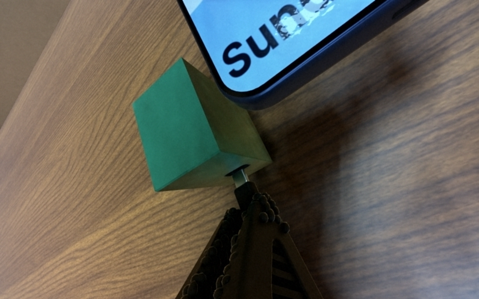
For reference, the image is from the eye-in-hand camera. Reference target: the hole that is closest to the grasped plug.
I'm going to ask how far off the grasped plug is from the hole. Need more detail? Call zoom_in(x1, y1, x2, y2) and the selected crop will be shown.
zoom_in(180, 130, 280, 230)
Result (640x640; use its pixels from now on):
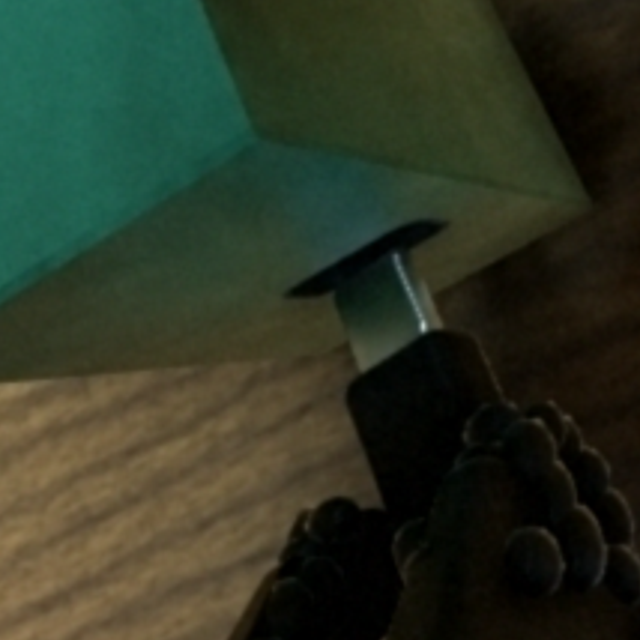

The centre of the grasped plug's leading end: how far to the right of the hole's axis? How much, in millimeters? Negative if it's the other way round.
0

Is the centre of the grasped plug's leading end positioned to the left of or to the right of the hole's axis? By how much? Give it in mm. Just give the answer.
0 mm

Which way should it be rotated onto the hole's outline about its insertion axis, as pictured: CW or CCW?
CW

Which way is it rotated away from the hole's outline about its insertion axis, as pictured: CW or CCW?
CCW

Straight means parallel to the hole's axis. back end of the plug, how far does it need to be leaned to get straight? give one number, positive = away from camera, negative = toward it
+6°

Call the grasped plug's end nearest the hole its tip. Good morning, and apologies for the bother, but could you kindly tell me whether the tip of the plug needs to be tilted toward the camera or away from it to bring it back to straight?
Toward

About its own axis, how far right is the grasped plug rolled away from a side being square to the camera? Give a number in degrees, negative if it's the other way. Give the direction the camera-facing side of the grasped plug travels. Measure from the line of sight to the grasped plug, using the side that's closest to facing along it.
-36

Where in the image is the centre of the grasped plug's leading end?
[368, 267]

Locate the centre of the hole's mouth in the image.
[366, 259]

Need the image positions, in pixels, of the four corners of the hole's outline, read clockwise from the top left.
[279, 295], [410, 220], [452, 225], [328, 295]

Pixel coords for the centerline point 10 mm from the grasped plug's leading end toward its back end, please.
[415, 383]

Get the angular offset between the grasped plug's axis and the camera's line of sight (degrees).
71°

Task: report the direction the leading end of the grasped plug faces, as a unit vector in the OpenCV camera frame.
[-0.37, -0.83, 0.42]

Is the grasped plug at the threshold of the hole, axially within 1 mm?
Yes

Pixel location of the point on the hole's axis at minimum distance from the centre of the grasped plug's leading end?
[369, 266]

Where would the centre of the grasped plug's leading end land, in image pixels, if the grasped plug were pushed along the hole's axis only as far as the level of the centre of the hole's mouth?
[365, 261]
